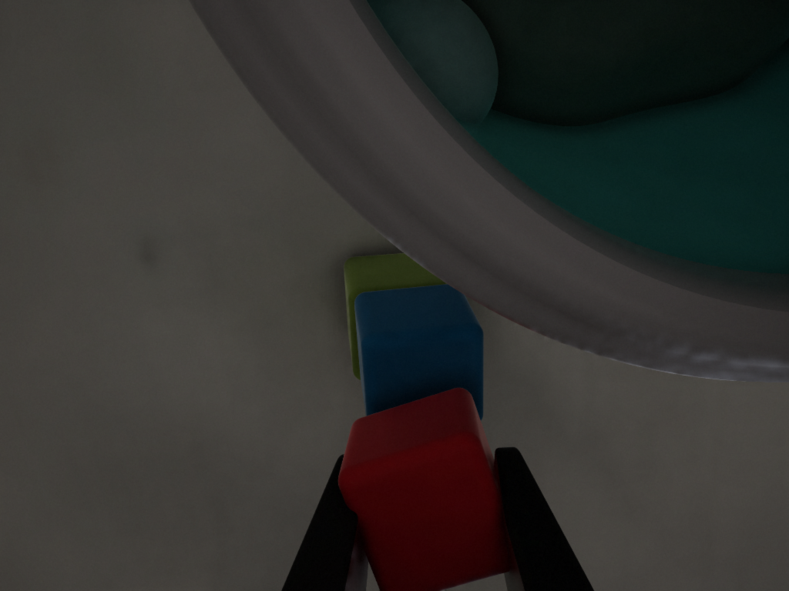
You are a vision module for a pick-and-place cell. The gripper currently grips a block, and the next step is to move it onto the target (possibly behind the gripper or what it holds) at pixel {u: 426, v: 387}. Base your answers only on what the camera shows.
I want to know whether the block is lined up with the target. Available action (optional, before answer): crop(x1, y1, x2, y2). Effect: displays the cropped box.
crop(200, 251, 540, 591)
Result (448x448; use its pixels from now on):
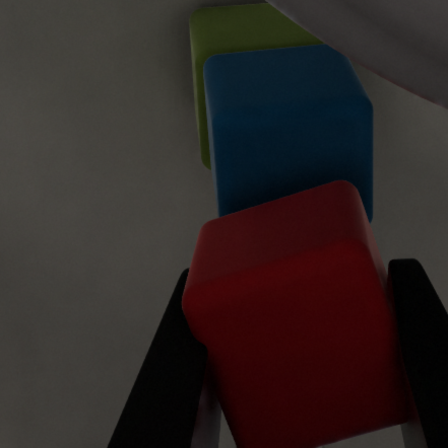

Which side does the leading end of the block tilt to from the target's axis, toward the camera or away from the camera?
Away

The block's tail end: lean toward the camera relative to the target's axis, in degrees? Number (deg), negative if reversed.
+14

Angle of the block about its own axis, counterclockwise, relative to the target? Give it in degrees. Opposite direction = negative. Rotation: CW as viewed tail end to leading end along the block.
+16

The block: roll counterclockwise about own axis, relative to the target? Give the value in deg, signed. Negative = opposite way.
+16

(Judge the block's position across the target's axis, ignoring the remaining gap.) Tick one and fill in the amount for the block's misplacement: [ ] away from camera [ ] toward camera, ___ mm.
Away from camera, 7.3 mm

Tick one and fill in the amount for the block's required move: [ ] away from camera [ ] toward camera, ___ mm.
Toward camera, 7.3 mm

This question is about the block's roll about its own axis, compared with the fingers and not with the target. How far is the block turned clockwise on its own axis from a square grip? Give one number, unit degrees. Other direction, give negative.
-15

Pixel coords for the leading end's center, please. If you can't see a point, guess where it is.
(300, 272)

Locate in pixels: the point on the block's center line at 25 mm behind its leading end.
(302, 358)

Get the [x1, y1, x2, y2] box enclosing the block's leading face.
[197, 172, 402, 366]

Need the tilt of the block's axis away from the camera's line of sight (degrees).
25 degrees

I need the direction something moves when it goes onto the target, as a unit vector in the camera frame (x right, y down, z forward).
[-0.12, -0.41, 0.90]

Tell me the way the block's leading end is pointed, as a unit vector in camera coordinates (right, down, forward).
[0.04, -0.21, 0.98]

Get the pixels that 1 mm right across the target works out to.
6.1

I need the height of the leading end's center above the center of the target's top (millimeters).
14.0 mm

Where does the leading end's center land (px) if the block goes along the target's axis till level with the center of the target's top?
(287, 220)

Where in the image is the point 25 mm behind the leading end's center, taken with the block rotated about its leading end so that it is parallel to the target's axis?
(332, 392)

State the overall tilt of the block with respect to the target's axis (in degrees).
15 degrees
